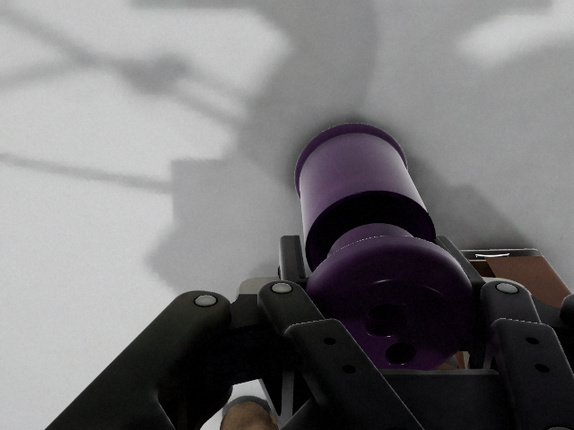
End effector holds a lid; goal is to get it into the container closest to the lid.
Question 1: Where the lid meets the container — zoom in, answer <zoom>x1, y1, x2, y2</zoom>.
<zoom>230, 130, 490, 390</zoom>
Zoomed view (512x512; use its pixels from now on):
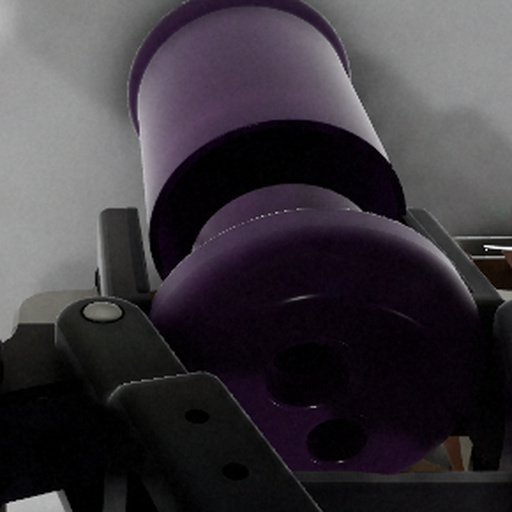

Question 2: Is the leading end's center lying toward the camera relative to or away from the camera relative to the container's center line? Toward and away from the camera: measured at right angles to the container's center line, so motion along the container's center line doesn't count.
Toward

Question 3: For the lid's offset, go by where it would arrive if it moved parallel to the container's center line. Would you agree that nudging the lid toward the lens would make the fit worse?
Yes

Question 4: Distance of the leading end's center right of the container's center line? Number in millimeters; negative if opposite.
-0.3
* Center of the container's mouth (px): (277, 232)
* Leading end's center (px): (283, 262)
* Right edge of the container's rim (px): (396, 201)
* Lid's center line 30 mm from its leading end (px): (320, 404)
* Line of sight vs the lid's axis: 39°
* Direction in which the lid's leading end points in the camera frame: [-0.02, -0.53, 0.84]
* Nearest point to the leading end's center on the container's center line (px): (289, 274)
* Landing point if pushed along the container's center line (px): (272, 220)
